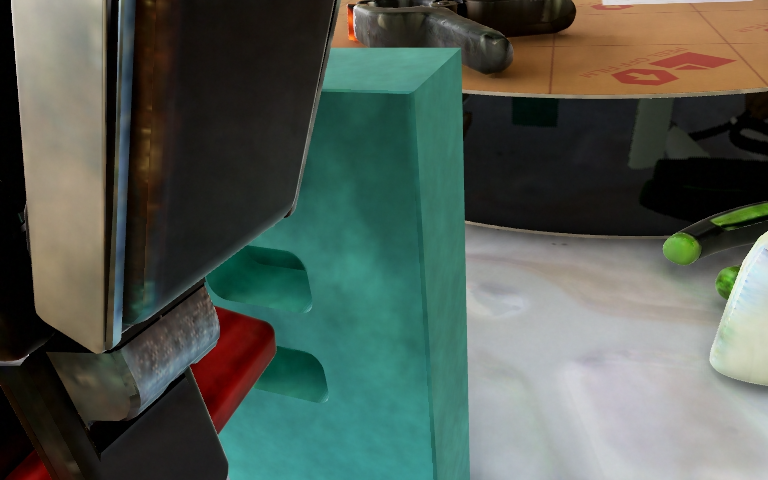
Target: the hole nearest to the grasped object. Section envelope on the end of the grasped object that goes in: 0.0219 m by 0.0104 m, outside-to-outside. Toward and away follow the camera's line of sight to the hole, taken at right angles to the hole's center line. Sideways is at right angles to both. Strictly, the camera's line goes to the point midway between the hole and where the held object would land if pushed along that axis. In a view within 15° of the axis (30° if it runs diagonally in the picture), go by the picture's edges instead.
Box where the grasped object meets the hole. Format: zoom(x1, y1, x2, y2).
zoom(130, 180, 380, 430)
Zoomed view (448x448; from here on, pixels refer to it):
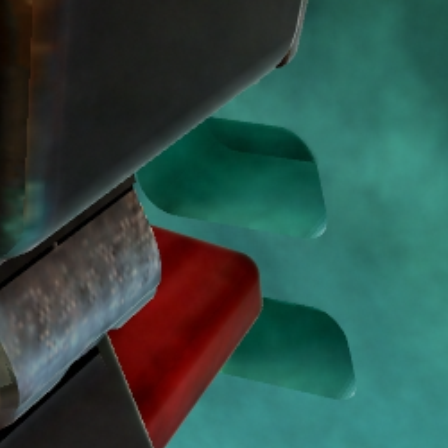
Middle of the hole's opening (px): [223, 172]
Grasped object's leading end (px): [188, 254]
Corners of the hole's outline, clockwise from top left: [116, 103], [311, 130], [331, 242], [146, 210]
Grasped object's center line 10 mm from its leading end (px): [141, 313]
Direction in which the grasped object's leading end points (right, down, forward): [0.33, -0.55, 0.77]
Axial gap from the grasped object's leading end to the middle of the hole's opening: 11.5 mm
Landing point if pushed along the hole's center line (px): [239, 199]

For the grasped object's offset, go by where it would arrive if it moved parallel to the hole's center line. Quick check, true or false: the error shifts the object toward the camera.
False

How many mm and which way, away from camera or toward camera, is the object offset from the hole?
1.7 mm away from the camera.

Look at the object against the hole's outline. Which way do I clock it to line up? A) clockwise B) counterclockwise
B

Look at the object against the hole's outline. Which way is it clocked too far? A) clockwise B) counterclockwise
A

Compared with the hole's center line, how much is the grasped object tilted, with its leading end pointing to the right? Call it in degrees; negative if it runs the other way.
-4

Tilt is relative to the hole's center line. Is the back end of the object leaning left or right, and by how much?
Right, 4°

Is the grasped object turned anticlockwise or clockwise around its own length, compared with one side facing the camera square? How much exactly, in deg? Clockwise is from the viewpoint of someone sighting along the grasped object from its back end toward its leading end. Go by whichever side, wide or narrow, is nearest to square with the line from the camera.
Anticlockwise, 31 degrees

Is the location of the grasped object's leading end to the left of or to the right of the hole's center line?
Right

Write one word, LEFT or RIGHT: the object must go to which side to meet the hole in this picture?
LEFT
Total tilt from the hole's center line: 4 degrees
